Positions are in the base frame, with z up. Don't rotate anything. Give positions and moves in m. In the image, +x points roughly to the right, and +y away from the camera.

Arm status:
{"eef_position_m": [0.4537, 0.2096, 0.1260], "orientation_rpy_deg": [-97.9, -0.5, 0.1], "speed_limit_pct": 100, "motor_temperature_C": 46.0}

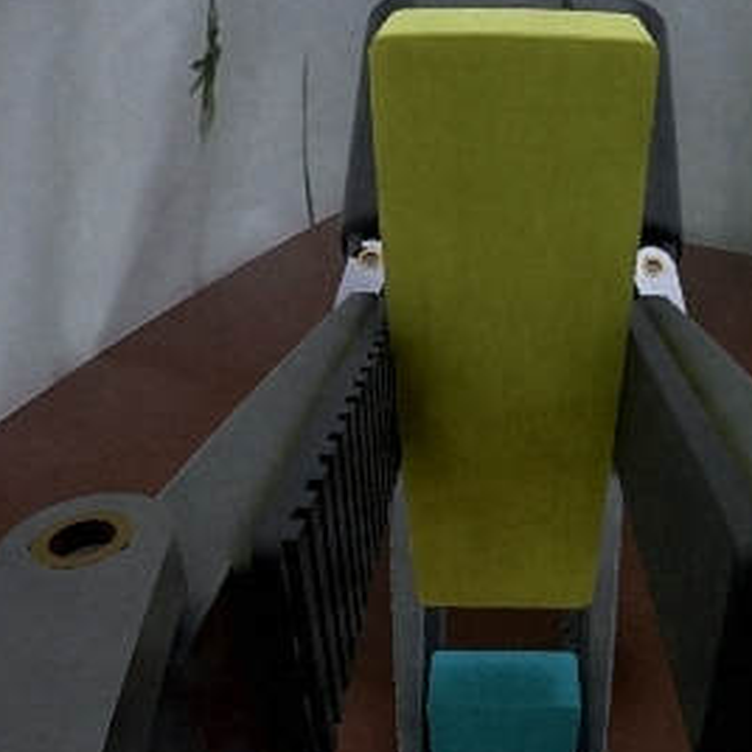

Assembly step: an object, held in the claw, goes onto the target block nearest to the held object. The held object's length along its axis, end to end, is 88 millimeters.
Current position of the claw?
[0.4537, 0.2096, 0.1260]
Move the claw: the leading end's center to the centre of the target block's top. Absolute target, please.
[0.4540, 0.2103, 0.1003]
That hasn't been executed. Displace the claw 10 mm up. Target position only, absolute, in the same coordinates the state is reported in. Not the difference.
[0.4537, 0.2096, 0.1360]
